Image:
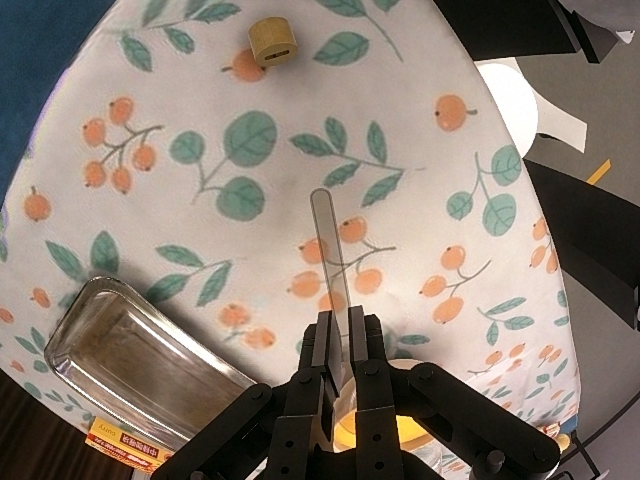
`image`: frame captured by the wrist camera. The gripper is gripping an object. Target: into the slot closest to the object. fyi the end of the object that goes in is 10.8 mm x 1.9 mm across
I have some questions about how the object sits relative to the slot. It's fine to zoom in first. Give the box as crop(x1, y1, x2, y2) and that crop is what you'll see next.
crop(150, 0, 460, 310)
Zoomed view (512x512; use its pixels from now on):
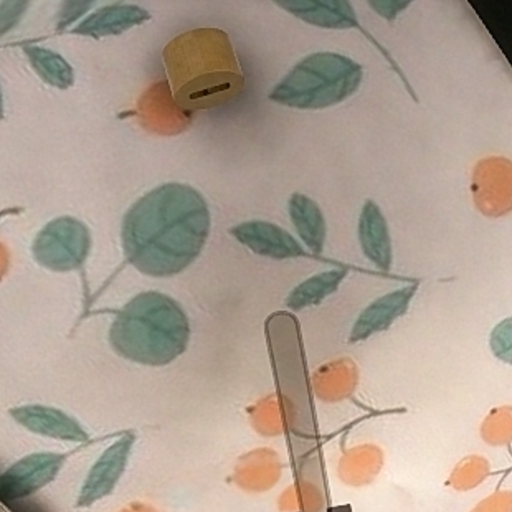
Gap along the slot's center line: 72.2 mm
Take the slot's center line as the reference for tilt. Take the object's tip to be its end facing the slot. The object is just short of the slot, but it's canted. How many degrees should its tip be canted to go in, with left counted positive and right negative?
+6°
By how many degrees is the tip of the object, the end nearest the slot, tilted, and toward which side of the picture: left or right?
6° to the right
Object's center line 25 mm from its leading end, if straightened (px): [303, 391]
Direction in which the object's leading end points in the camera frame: [-0.18, -0.98, 0.04]
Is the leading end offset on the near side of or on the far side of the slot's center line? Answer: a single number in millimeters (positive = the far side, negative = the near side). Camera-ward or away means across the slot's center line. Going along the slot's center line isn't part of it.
6.6
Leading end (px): [278, 310]
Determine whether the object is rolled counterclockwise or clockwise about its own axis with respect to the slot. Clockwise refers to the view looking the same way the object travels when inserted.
Clockwise
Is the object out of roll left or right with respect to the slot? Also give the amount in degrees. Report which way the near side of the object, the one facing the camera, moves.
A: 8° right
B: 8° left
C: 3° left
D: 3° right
A
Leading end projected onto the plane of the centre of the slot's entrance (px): [213, 100]
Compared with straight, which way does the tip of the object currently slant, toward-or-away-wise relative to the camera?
Away from the camera
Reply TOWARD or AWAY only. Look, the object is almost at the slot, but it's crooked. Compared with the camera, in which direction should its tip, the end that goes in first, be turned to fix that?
TOWARD
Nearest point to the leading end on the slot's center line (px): [277, 309]
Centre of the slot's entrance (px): [209, 91]
